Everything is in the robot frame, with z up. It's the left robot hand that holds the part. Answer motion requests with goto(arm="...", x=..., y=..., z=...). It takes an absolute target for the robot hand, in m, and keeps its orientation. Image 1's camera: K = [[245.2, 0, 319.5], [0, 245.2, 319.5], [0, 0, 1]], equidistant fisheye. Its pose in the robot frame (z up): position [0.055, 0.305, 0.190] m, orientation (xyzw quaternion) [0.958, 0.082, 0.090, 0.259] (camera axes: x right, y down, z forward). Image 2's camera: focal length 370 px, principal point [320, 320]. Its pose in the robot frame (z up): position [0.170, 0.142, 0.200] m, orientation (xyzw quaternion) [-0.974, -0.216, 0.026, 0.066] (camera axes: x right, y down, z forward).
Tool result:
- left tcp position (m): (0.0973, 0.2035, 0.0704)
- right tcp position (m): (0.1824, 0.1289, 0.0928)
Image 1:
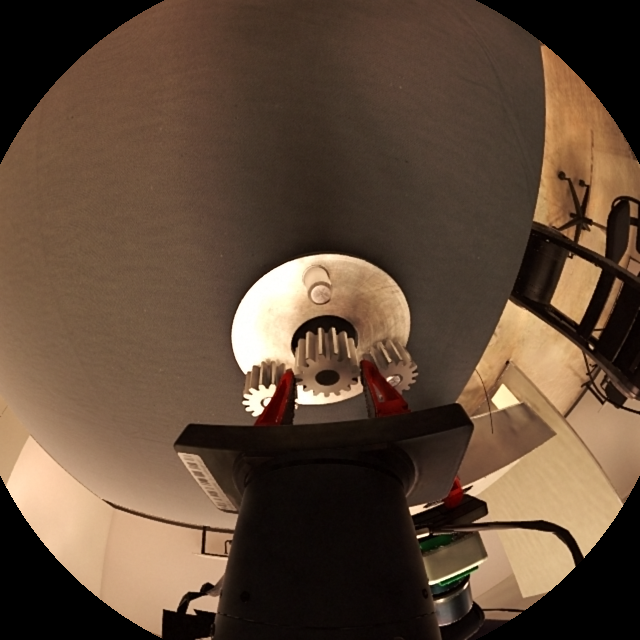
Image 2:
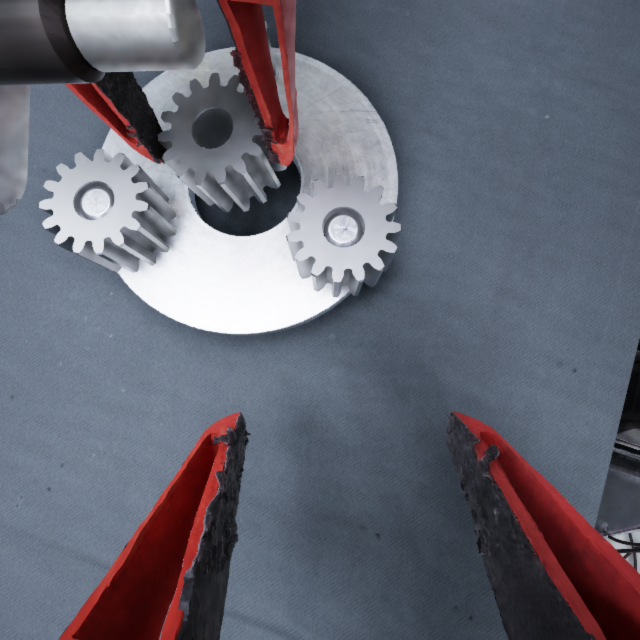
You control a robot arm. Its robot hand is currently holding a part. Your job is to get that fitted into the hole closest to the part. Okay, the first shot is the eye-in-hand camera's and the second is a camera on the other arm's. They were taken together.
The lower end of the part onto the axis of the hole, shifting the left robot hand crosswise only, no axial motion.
goto(arm="left", x=0.0987, y=0.2016, z=0.0704)

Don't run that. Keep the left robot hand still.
goto(arm="left", x=0.0973, y=0.2035, z=0.0704)
